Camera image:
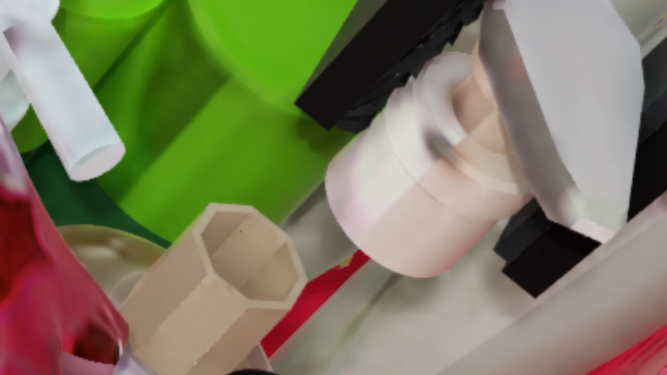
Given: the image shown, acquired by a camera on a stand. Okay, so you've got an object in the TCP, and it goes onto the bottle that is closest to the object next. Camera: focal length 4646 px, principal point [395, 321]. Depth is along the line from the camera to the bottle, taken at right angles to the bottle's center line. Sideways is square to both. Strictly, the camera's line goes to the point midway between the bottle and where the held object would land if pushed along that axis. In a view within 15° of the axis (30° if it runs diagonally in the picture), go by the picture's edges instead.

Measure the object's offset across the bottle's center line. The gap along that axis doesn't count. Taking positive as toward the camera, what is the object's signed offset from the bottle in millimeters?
-10 mm
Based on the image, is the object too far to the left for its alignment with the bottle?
No
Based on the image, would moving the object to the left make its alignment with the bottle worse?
No
